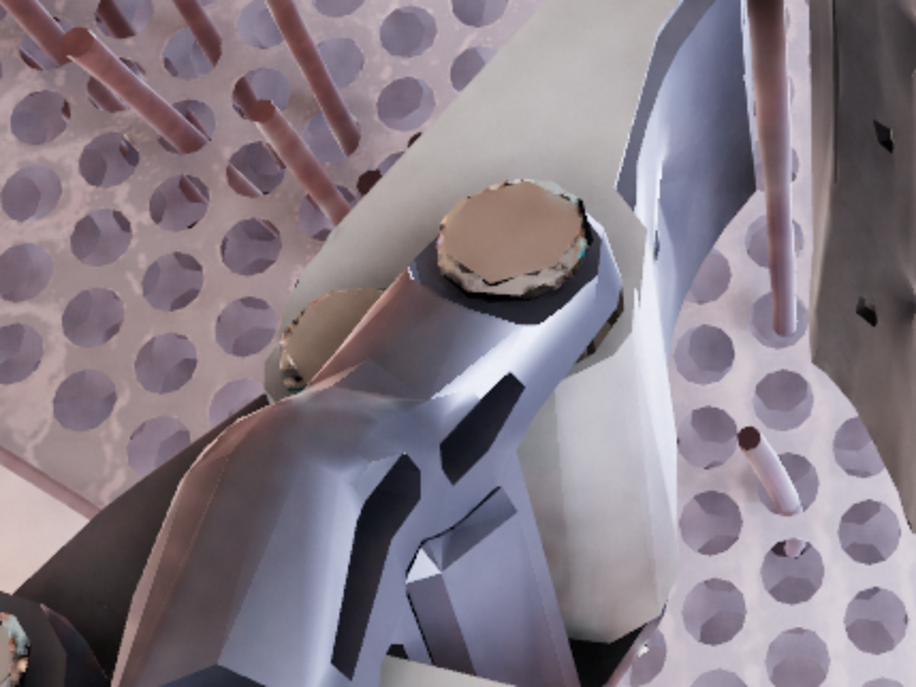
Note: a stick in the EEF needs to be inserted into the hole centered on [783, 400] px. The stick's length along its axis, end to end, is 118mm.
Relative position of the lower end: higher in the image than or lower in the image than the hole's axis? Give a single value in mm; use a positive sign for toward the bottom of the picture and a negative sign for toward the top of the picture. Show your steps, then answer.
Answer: Lower end at (784, 324), hole at (783, 400)
Gap along the axis ≈ 4.1 mm
Pushed straight in, it lands at (785, 332)
Its miss has a component of 68.1 px toward the top of the picture
Scale that way ≈ 7.55 px/mm
Offset = 68.1 / 7.55 = 9.0 mm
Answer: -9.0

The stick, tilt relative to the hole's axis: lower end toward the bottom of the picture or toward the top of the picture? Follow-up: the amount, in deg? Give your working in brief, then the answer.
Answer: Lower end at (784, 324)
50 mm back along its center line: (777, 203)
If it were straight, that would be at (780, 206)
The difference has a component of 3.2 px toward the top of the picture
At about 9.11 px/mm, that's 3.2 / 9.11 = 0.4 mm
Its top leans asin(0.4 / 50) = 0° that way
Answer: 0°
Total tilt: 1°
